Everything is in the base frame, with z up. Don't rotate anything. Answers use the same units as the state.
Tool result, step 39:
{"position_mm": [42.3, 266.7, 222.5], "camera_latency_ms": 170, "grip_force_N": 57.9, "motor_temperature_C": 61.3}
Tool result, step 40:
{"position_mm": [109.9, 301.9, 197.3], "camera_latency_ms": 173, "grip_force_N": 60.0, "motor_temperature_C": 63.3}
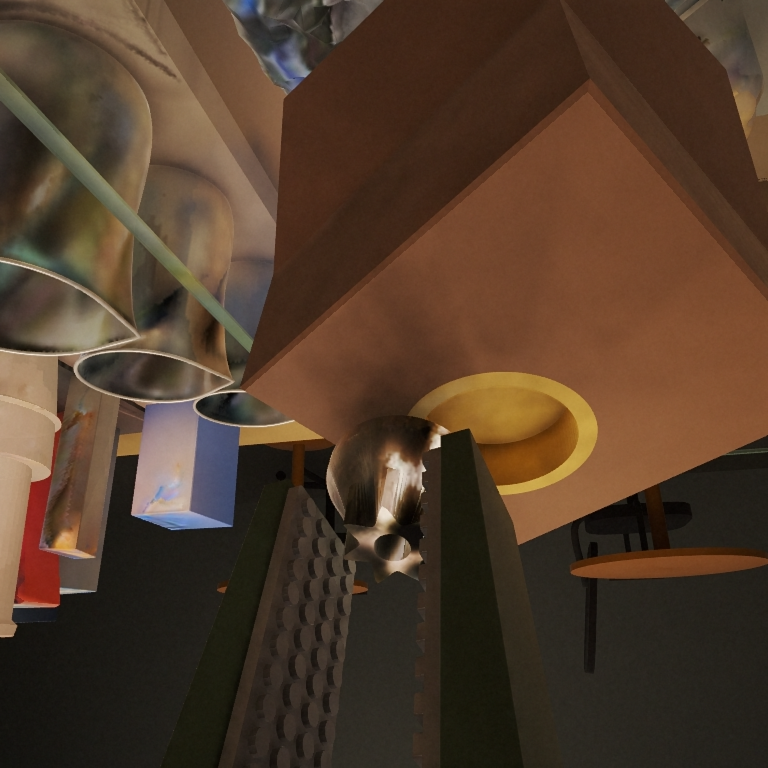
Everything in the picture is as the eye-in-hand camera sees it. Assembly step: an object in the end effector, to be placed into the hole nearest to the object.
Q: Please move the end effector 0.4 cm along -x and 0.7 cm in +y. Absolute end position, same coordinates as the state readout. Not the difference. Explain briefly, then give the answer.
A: Now at [109.9, 301.9, 197.3]
Move by [-4.0, 7.0, 0.0]
x: 109.9 - 4.0 = 105.9
y: 301.9 + 7.0 = 308.9
z: 197.3 + 0.0 = 197.3
=> [105.9, 308.9, 197.3]
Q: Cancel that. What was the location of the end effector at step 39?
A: [42.3, 266.7, 222.5]
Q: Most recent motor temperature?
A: 63.3 C
